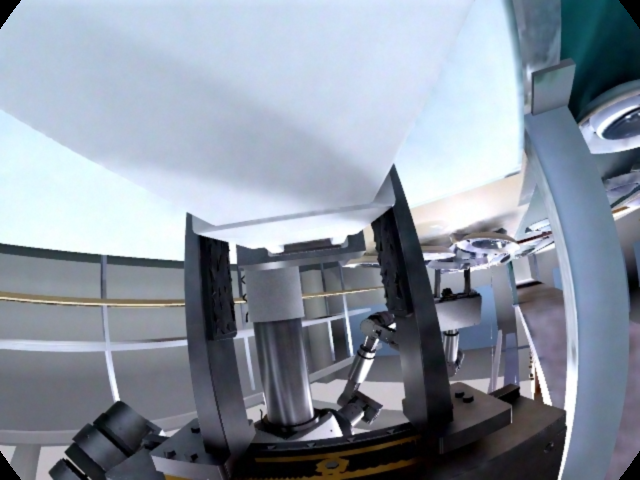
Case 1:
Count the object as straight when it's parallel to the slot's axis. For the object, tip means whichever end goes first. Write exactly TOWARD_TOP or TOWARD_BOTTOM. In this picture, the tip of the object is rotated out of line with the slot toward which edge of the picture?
TOWARD_TOP

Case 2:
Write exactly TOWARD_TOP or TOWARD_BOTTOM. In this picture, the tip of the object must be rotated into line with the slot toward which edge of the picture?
TOWARD_BOTTOM

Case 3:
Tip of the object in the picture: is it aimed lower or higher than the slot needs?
higher

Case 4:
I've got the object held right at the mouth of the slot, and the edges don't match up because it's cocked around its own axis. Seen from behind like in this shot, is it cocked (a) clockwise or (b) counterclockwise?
b
